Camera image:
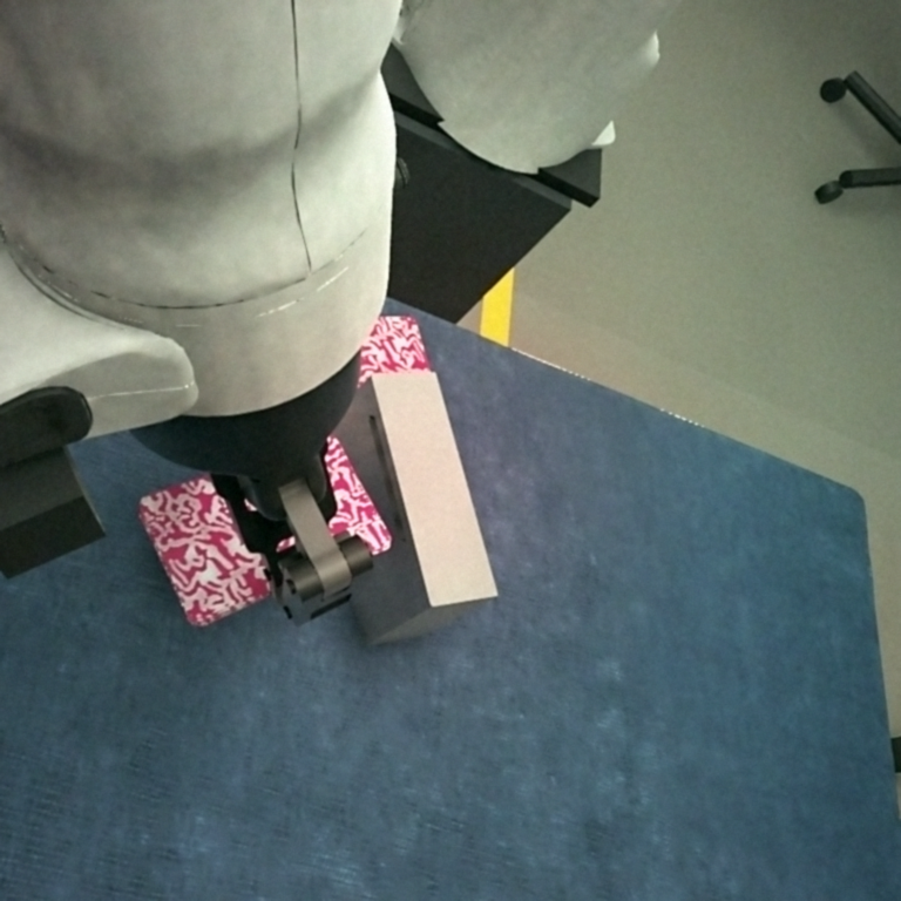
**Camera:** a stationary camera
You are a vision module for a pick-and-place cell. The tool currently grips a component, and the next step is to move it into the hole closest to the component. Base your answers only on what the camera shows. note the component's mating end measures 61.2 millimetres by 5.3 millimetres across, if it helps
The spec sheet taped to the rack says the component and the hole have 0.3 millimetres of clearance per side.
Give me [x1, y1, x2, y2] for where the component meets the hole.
[80, 330, 500, 750]
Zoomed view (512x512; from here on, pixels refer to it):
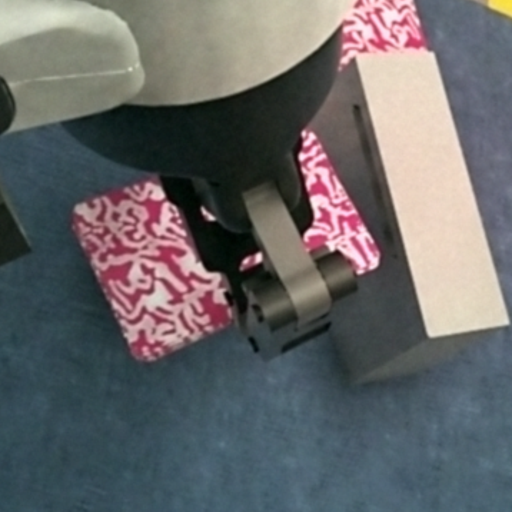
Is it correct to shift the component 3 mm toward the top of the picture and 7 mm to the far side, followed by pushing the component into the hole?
Not yet. Tilt the component's back end 15° toward the top of the picture and 7° to the near side, pivoting on its leading end. Twist it 11° clockwise, as seen from its back end. Then make that move, and slide it straight in.
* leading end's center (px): [344, 192]
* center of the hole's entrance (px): [374, 180]
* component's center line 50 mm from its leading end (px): [212, 243]
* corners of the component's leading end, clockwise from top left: [310, 126], [382, 254], [380, 261], [308, 133]
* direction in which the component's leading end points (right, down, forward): [0.84, -0.33, 0.42]
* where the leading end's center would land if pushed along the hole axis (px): [384, 189]
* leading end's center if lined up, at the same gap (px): [334, 183]
